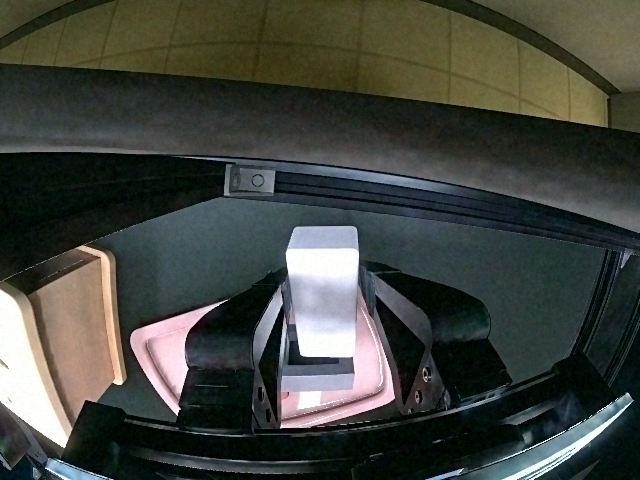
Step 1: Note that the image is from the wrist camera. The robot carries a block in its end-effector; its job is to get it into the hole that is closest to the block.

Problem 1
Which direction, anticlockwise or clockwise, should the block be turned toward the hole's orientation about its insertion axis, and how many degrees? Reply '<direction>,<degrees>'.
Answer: anticlockwise,5
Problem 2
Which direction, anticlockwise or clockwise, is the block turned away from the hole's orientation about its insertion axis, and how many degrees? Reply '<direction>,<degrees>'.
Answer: clockwise,5
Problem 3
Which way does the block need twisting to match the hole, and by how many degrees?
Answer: Counterclockwise, 5°
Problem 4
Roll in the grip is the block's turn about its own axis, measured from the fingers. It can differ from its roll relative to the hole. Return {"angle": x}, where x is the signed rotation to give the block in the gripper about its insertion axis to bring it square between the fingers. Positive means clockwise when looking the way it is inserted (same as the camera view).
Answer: {"angle": -8}
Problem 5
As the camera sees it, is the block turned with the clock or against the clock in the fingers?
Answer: with
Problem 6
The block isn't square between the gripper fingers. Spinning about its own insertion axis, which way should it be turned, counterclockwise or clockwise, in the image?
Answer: counterclockwise
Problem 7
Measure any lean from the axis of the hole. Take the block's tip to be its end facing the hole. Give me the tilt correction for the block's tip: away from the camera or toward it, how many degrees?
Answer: Away from the camera, 7°
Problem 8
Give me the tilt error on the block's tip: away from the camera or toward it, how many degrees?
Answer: Toward the camera, 7°
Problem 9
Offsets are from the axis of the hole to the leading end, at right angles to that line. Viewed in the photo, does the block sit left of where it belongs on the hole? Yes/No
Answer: No
